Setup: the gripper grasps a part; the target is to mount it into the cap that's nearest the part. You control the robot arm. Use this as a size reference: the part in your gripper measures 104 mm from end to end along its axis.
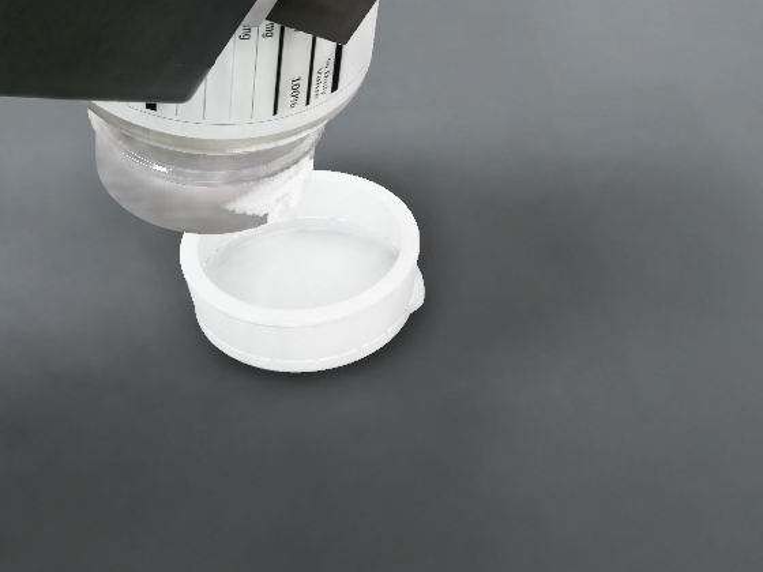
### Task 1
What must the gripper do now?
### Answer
Swing the part's back end 8° to the left and 6° away from the viewer, pivoting on its bottom. Move the part 14.2 mm to the right and 0.8 mm away from the viewer. Then push it straight in.

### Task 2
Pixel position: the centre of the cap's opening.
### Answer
(300, 242)

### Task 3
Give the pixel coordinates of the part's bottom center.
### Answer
(205, 159)

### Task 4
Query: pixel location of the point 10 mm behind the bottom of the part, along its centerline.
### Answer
(207, 113)

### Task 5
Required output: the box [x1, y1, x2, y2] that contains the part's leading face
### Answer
[96, 89, 312, 234]

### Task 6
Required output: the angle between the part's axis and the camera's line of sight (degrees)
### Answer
47

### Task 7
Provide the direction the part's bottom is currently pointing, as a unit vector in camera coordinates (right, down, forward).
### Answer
[-0.15, 0.70, 0.70]

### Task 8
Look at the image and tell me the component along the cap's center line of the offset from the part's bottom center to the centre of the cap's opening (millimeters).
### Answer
20.4

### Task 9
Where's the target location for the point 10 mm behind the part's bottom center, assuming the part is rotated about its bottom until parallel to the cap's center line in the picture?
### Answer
(198, 109)

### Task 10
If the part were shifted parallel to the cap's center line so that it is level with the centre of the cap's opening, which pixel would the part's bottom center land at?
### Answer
(217, 254)
